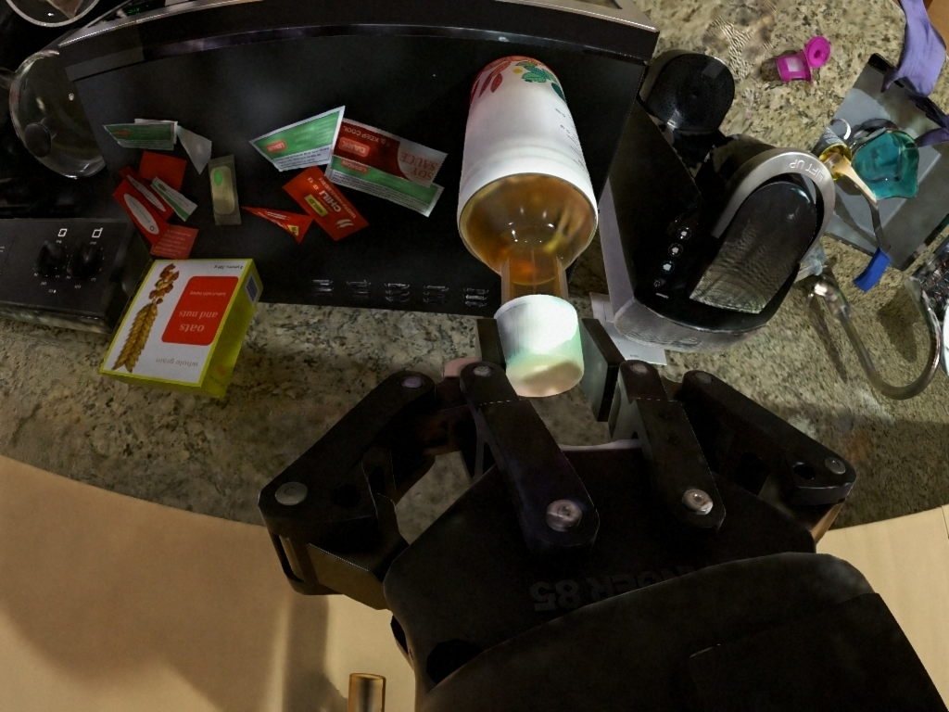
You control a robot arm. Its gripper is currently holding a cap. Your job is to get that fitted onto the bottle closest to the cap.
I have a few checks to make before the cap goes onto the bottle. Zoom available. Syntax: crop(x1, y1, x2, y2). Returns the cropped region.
crop(450, 240, 620, 410)
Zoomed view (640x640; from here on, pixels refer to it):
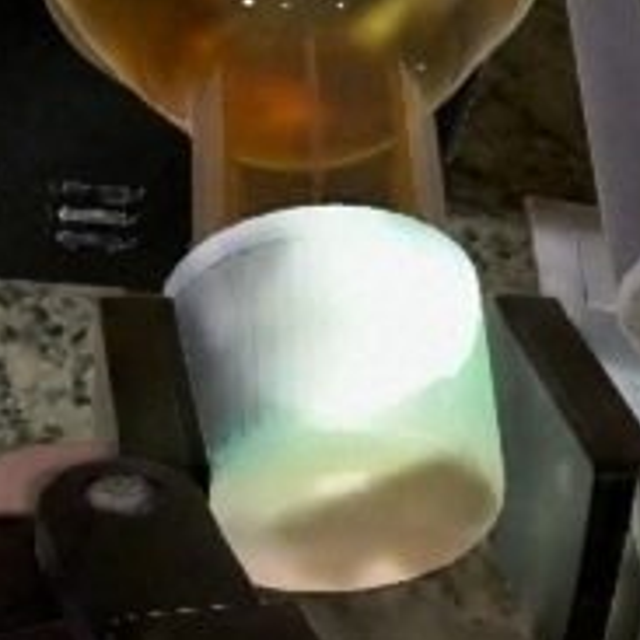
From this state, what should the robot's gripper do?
Move the cap 0.5 mm to the right and 4.2 mm away from the viewer. Then push it straight on.
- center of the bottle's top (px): (322, 268)
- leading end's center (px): (319, 304)
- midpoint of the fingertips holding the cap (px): (315, 384)
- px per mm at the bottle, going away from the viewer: 6.0
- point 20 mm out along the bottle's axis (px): (333, 429)
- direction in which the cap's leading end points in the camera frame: [0.02, -0.84, 0.54]
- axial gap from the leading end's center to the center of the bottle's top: 7.8 mm
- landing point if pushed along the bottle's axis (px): (315, 243)
